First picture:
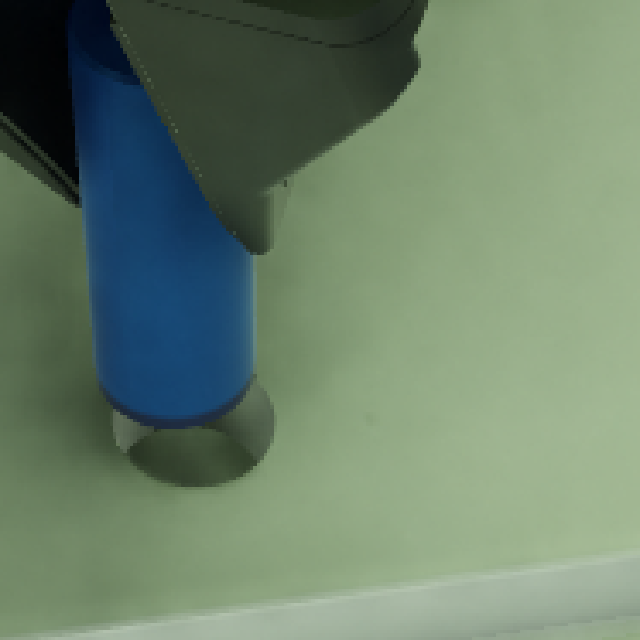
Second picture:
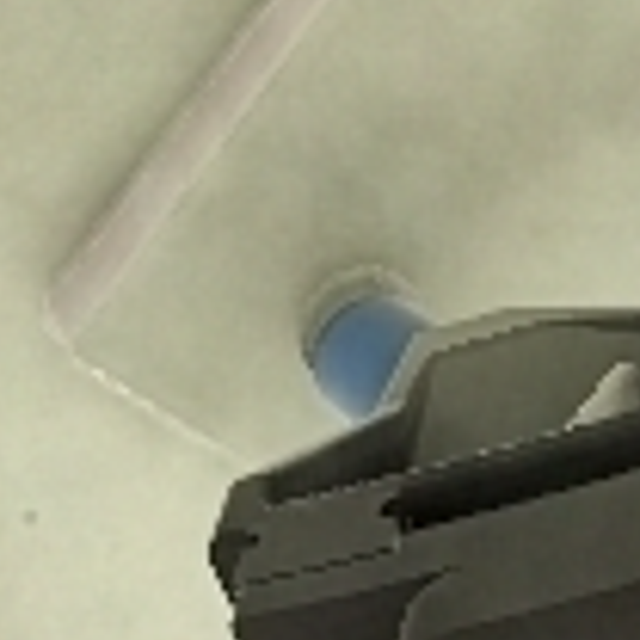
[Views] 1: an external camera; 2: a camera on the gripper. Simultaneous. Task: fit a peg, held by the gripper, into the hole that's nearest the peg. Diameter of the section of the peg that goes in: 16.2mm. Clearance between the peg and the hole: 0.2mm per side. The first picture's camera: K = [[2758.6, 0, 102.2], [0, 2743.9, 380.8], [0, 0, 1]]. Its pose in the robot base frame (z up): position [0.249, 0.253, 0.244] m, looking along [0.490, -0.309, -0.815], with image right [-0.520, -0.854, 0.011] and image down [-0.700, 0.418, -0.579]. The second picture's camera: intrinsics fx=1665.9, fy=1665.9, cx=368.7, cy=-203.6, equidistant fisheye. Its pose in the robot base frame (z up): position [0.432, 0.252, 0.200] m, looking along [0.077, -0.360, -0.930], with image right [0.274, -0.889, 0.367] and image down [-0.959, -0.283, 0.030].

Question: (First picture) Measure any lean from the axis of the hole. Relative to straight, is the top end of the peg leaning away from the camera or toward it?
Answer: It leans 3 degrees away from the camera.

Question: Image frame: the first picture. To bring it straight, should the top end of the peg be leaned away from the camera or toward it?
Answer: Lean it 3 degrees toward the camera.

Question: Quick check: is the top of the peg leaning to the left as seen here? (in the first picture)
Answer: Yes.

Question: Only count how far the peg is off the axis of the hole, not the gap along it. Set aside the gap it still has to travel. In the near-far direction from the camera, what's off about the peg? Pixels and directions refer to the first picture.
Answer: It's too near the camera.

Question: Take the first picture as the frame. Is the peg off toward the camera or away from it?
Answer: toward

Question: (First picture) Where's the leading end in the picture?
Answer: (175, 368)

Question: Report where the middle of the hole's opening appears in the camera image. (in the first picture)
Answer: (193, 418)

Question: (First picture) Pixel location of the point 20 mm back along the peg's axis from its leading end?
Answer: (168, 238)

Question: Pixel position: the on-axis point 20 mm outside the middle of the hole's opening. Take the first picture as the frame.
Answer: (201, 303)

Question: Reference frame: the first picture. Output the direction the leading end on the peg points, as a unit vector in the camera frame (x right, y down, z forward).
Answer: [0.06, 0.62, 0.78]

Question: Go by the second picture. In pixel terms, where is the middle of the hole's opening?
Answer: (360, 328)

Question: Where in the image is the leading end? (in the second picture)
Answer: (372, 356)

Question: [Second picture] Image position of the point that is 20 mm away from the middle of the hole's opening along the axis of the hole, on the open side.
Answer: (421, 380)

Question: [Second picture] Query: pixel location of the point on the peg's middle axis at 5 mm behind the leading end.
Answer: (387, 367)

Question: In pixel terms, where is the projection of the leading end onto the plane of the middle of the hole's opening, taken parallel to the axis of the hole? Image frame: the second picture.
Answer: (339, 327)

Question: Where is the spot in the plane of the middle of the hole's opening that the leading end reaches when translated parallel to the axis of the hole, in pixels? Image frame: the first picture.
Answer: (171, 433)
